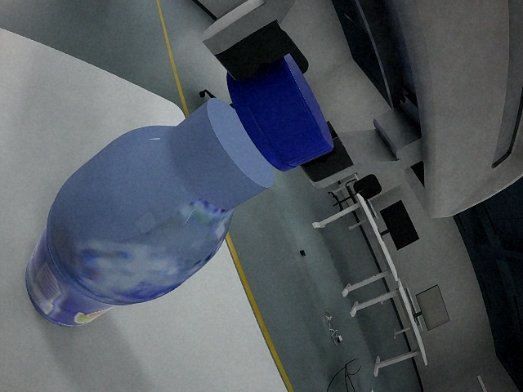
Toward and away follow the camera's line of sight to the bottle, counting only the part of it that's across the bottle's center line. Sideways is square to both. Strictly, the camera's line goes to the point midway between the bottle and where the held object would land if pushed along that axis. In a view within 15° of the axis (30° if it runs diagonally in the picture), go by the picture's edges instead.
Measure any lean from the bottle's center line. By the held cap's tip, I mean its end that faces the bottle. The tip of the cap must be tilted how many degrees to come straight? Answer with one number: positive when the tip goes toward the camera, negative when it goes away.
+4°
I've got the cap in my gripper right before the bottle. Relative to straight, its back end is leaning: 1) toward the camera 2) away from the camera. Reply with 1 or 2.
1
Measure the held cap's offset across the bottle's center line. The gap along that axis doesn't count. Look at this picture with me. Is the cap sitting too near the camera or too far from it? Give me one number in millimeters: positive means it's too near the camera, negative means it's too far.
-6.0 mm
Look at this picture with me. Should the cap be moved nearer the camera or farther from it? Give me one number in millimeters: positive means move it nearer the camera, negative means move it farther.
+6.0 mm
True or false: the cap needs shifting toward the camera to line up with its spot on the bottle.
True
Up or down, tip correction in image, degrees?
Down 7°
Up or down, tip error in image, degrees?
Up 7°
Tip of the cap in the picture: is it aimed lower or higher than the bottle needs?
higher
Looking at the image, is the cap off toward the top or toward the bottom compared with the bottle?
It's off toward the top of the image.
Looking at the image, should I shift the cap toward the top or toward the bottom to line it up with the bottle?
Shift it toward the bottom of the image.
